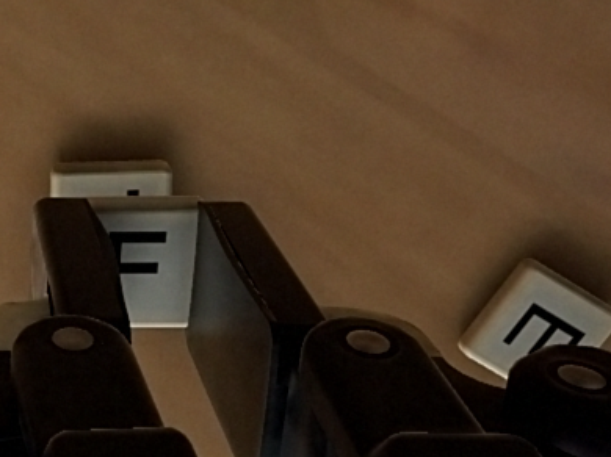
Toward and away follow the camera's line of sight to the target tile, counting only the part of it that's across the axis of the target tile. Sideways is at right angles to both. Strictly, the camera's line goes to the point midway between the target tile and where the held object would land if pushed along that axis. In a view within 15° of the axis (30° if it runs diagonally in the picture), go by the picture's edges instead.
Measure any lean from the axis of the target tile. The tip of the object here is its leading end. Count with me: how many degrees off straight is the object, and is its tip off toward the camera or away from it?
4 degrees, toward the camera.

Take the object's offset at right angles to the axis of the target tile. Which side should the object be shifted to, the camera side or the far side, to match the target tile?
The far side, 4.4 mm.
